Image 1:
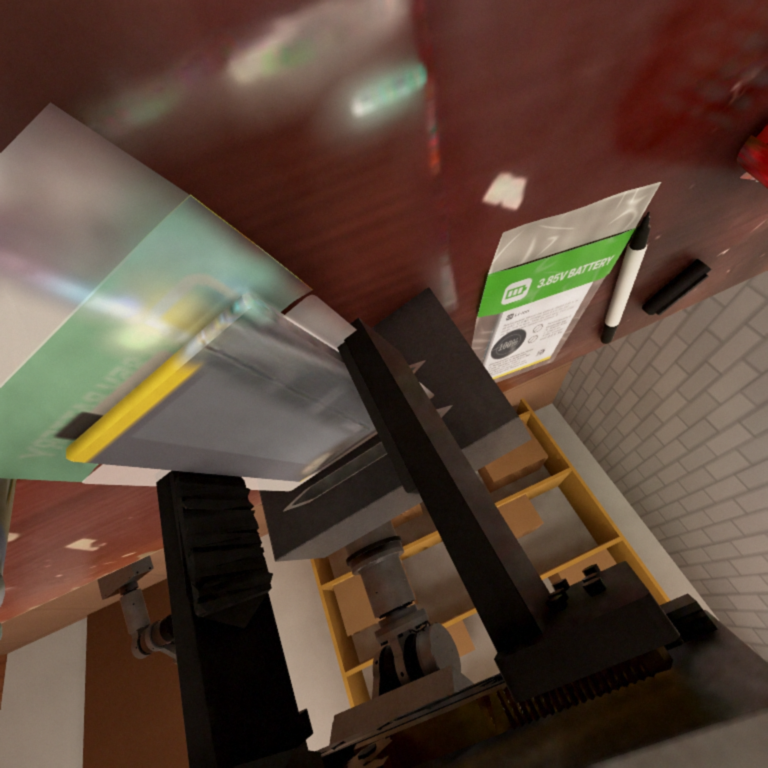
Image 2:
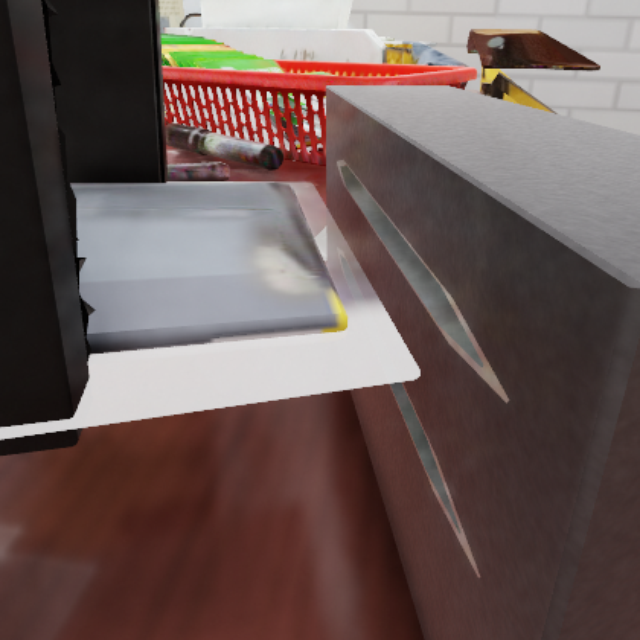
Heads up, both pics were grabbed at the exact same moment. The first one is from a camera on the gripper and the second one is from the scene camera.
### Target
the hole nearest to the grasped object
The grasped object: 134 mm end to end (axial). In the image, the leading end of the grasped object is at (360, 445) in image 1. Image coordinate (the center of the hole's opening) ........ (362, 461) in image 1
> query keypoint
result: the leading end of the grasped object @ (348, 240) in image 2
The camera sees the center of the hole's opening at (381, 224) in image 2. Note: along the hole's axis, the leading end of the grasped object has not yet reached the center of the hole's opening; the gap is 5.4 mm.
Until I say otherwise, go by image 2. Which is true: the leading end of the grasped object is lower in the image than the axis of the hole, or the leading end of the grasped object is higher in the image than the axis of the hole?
Lower
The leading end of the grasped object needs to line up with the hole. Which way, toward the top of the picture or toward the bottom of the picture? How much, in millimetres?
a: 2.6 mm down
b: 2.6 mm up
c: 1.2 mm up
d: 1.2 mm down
b
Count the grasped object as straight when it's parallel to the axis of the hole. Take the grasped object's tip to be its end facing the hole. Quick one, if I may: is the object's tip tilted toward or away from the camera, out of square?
Away
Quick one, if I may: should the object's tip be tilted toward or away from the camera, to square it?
Toward
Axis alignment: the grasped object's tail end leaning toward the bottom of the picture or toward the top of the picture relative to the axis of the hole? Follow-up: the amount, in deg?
1° up
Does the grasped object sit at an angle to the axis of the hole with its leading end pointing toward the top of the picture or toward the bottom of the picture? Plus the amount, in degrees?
1° down
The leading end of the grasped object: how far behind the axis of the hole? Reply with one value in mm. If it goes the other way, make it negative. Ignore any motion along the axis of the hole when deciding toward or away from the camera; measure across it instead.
5.3
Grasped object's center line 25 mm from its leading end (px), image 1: (326, 436)
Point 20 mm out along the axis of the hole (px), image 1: (338, 452)
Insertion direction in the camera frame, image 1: [0.45, 0.34, 0.83]
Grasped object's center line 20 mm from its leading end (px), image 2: (244, 246)
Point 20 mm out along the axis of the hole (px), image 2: (273, 231)
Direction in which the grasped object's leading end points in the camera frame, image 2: [0.96, -0.04, 0.29]
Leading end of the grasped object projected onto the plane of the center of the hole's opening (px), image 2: (375, 238)
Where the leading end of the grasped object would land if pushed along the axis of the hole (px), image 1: (366, 448)
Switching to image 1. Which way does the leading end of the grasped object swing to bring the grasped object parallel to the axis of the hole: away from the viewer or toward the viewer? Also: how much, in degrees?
0°
